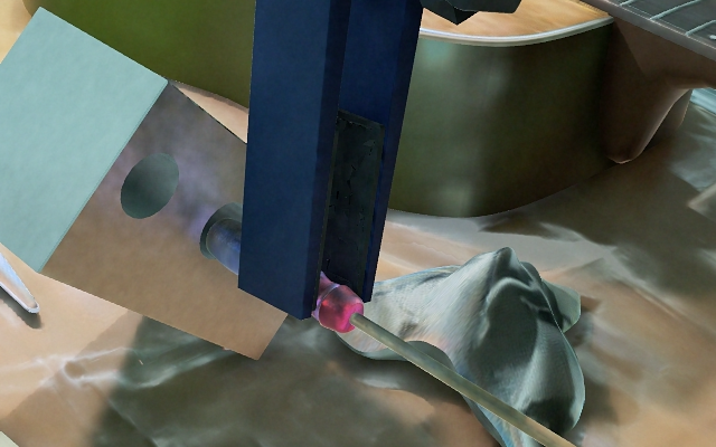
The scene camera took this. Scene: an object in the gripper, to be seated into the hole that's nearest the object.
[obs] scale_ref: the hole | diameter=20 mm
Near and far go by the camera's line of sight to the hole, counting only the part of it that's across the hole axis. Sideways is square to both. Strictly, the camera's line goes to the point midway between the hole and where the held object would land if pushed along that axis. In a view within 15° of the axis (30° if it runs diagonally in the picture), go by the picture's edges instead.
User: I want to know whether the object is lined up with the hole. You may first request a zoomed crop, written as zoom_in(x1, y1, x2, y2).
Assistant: zoom_in(140, 150, 280, 290)
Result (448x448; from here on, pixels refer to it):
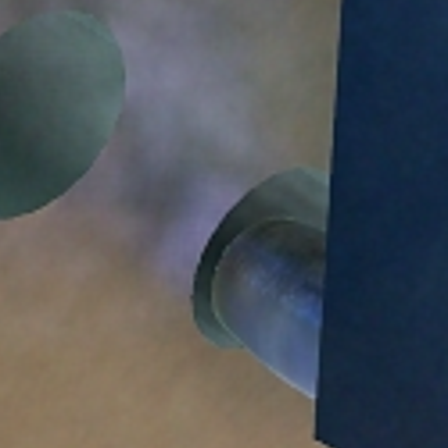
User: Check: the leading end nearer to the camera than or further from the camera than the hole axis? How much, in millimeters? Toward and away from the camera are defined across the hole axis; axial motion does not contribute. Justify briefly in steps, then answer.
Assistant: Leading end at (254,269), hole at (270,259)
Gap along the axis ≈ 3.1 mm
Pushed straight in, it lands at (232,255)
Its miss has a component of 33.9 px nearer to the camera
Scale that way ≈ 6.18 px/mm
Offset = 33.9 / 6.18 = 5.5 mm
Answer: nearer, 5.5 mm
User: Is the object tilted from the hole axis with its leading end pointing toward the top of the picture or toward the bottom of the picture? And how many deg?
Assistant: down, 2 degrees
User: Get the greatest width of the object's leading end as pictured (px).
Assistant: 129 px
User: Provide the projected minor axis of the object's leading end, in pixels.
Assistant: 85 px
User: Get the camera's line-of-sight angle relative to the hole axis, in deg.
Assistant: 54 degrees
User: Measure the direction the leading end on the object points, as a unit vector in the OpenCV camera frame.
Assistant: [-0.72, -0.39, 0.57]
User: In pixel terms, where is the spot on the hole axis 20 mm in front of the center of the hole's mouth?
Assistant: (413,354)
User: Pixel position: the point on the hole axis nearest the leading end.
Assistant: (292,273)
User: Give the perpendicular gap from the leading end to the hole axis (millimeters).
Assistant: 5.8 mm
